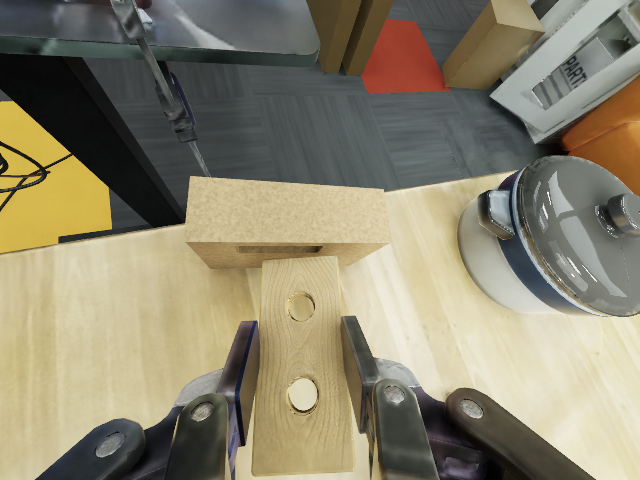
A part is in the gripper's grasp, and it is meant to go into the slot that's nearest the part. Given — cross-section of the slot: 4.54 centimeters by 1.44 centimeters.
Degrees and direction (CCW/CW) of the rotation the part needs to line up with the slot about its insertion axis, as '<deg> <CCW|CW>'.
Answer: 16 CW

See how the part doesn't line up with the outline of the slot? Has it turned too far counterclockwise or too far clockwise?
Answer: counterclockwise

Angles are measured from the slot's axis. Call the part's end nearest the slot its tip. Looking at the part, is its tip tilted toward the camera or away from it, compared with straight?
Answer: away

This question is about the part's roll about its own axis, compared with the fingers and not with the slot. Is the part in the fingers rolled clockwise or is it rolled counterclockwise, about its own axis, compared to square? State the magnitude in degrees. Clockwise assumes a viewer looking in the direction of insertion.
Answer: 6° counterclockwise

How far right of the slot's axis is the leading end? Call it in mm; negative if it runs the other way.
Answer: 10.8

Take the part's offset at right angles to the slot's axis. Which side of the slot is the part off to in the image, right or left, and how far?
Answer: Right, 10.8 mm
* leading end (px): (300, 259)
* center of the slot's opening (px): (280, 249)
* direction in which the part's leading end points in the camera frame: [-0.05, -0.90, 0.43]
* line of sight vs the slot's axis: 75°
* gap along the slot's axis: 5.5 mm
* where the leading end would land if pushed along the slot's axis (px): (300, 249)
